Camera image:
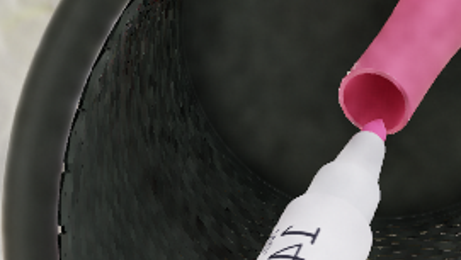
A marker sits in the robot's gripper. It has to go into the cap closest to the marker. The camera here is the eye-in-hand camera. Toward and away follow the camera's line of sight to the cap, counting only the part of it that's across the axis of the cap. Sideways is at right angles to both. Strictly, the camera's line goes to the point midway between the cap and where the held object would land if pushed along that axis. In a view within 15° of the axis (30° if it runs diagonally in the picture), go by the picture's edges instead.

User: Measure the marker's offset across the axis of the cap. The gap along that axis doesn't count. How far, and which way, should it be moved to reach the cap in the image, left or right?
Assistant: 2.1 mm left
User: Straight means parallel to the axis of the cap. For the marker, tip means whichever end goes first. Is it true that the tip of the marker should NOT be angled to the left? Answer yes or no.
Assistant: yes
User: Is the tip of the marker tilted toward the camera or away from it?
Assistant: away
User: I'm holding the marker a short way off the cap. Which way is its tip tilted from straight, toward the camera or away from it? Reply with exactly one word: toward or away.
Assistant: away
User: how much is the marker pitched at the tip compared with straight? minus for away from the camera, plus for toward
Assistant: -3°
